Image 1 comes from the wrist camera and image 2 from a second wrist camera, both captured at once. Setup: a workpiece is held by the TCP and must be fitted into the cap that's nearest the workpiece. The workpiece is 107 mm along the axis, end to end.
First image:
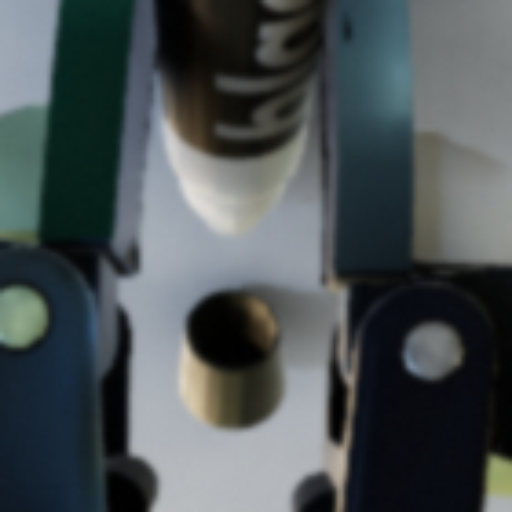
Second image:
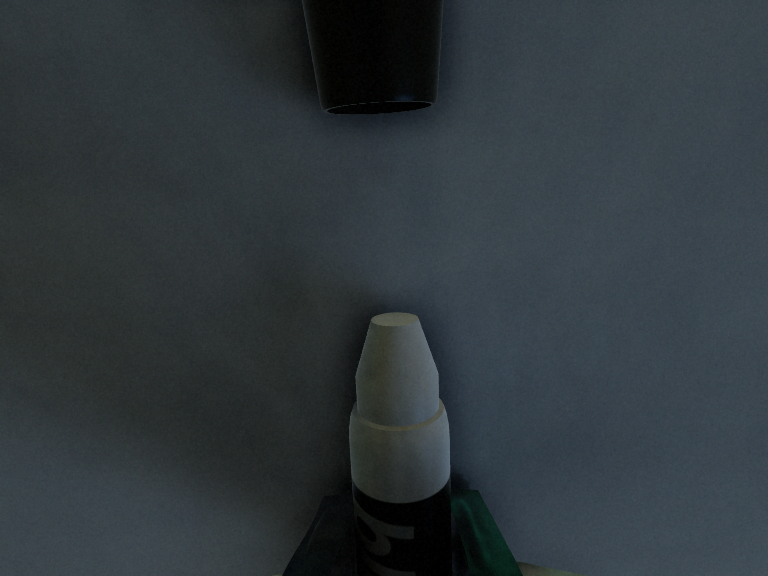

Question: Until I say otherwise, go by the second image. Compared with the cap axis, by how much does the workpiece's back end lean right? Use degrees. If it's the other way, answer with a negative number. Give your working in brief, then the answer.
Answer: Leading end at [394, 318]
30 mm back along its center line: [400, 475]
If it were straight, that would be at [402, 465]
The difference has a component of 2.4 px left
At about 5.34 px/mm, that's 2.4 / 5.34 = 0.4 mm
Its back end leans asin(0.4 / 30) = 1° that way, so its leading end points right
Answer: -1

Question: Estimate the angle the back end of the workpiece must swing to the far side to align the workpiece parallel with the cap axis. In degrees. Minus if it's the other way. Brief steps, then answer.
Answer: Leading end at [394, 318]
30 mm back along its center line: [400, 475]
If it were straight, that would be at [402, 465]
The difference has a component of 10.3 px to the near side
At about 3.82 px/mm, that's 10.3 / 3.82 = 2.7 mm
Its back end leans asin(2.7 / 30) = 5° that way, so its leading end points to the far side
Answer: 5

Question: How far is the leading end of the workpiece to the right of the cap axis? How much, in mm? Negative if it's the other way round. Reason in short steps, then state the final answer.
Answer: Leading end at [394, 318], cap at [379, 108]
Gap along the axis ≈ 32.7 mm
Pushed straight in, it lands at [382, 109]
Its miss has a component of 3.5 px right
Scale that way ≈ 6.99 px/mm
Offset = 3.5 / 6.99 = 0.5 mm
Answer: 0.5

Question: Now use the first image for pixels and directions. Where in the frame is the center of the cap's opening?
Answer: [232, 329]

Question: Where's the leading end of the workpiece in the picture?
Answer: [231, 211]

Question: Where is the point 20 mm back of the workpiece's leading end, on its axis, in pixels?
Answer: [233, 134]

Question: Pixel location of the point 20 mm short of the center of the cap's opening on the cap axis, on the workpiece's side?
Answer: [233, 269]

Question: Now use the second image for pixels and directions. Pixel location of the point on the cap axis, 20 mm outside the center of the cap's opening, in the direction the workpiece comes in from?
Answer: [387, 247]

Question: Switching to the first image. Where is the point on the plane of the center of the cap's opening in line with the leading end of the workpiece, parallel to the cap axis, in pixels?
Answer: [230, 317]

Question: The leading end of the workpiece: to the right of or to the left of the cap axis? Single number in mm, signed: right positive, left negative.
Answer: -0.4
